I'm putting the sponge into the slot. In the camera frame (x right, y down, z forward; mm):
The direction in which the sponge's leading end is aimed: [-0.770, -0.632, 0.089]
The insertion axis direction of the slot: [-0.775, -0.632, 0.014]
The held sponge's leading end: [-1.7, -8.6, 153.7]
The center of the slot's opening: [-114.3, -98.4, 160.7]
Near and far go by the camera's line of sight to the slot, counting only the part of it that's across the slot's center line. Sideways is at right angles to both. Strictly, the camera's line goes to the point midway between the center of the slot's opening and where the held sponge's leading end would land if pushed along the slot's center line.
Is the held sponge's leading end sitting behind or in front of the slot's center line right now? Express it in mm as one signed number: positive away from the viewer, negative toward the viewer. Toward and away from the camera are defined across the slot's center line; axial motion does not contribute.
-5.0
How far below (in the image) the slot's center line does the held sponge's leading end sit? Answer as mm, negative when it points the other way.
-1.6
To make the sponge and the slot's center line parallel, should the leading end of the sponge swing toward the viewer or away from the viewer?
Toward
